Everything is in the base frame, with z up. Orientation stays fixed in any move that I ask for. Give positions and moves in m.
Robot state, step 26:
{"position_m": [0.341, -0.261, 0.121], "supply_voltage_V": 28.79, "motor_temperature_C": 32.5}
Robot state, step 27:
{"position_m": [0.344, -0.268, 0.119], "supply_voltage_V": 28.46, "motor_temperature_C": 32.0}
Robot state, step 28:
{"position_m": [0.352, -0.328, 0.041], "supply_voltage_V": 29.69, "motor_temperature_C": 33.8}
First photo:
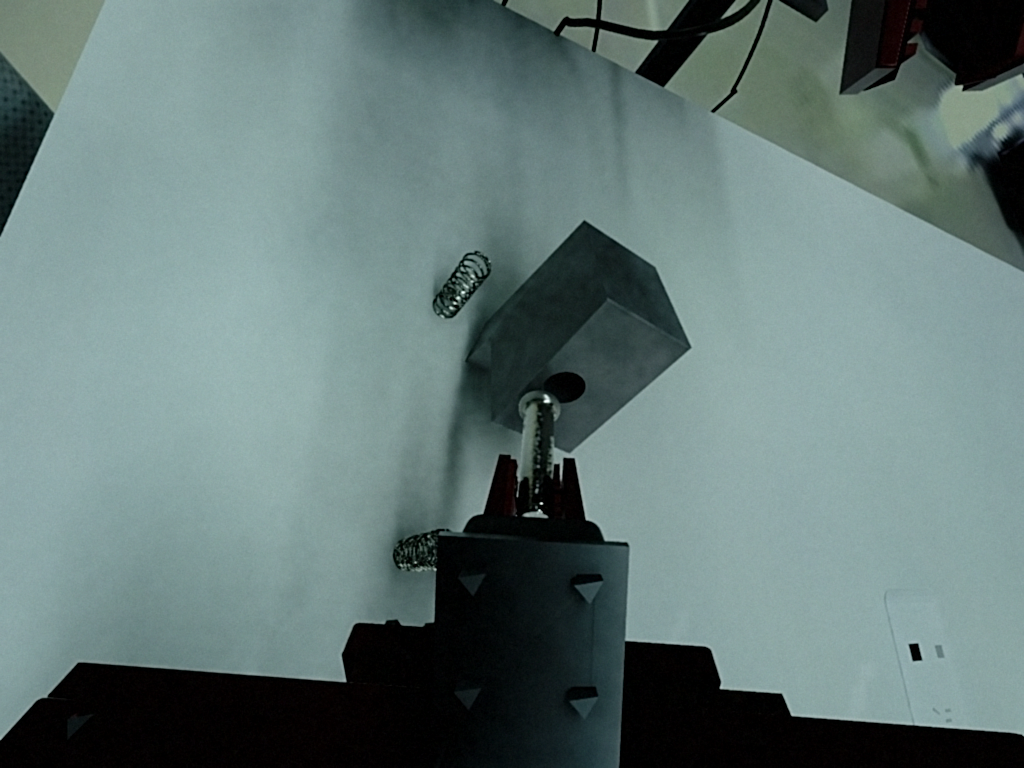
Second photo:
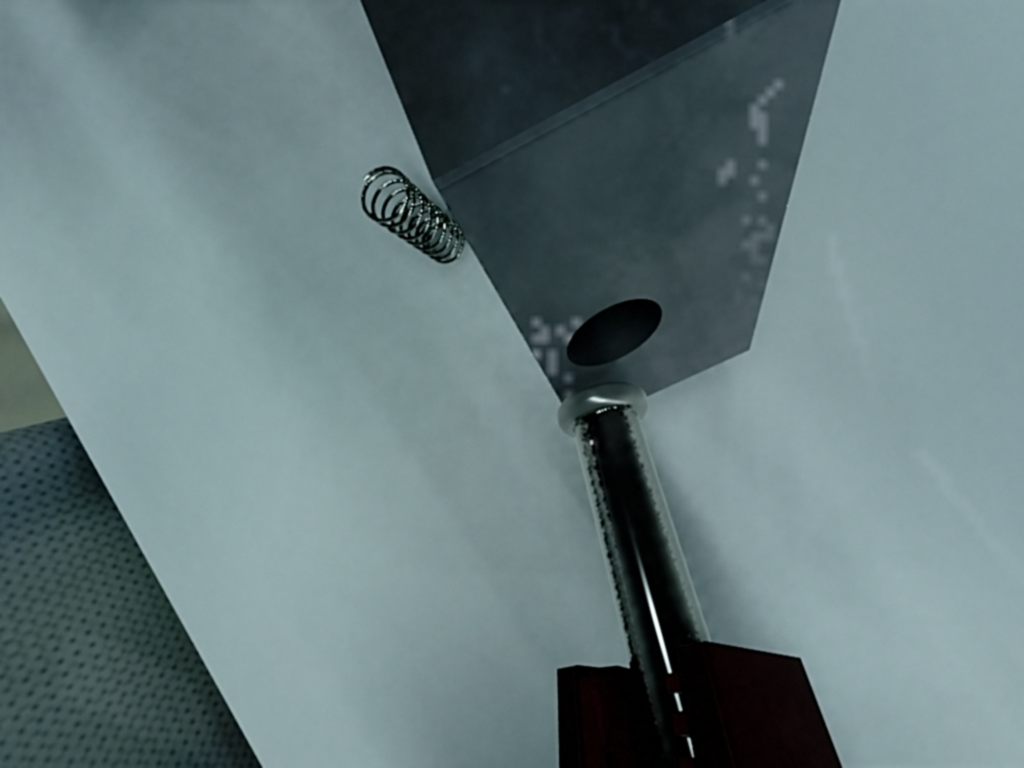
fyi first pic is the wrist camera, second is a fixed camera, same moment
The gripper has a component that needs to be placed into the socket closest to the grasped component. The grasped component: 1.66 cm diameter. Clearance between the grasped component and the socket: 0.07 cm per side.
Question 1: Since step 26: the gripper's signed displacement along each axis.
[0.011, -0.067, -0.080]
